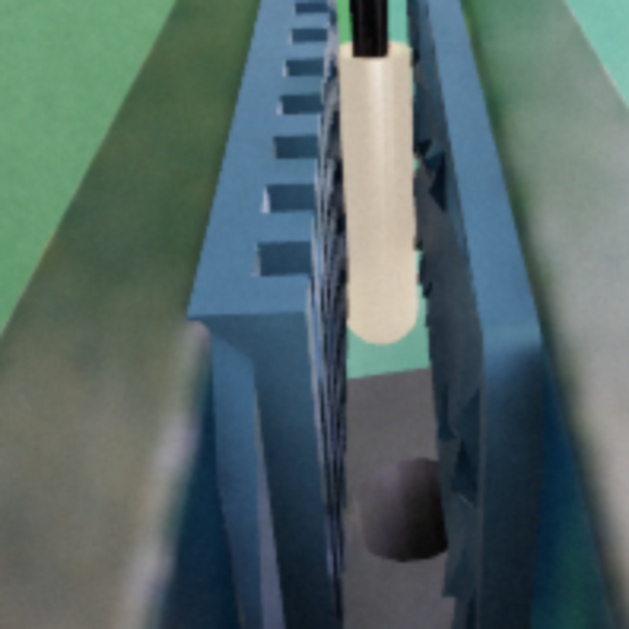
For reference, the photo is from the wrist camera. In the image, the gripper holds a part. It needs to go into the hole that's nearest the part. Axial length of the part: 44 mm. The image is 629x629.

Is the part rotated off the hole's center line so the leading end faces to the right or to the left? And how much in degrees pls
left, 7°

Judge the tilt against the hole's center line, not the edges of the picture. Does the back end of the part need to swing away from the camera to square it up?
No

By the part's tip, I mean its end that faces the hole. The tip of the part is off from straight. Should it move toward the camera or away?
away

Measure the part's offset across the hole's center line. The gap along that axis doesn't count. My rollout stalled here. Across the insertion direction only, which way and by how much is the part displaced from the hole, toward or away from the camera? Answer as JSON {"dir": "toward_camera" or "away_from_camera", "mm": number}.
{"dir": "toward_camera", "mm": 1.0}

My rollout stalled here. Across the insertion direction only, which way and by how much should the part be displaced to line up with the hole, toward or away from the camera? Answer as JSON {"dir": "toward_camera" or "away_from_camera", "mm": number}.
{"dir": "away_from_camera", "mm": 1.0}
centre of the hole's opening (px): (413, 506)
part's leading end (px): (381, 331)
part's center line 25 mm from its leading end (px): (369, 23)
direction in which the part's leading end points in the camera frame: [0.03, 0.95, 0.30]
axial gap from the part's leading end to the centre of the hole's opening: 0.0192 m
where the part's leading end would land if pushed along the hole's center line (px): (413, 515)
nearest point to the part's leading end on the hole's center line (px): (381, 324)
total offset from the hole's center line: 0.0010 m
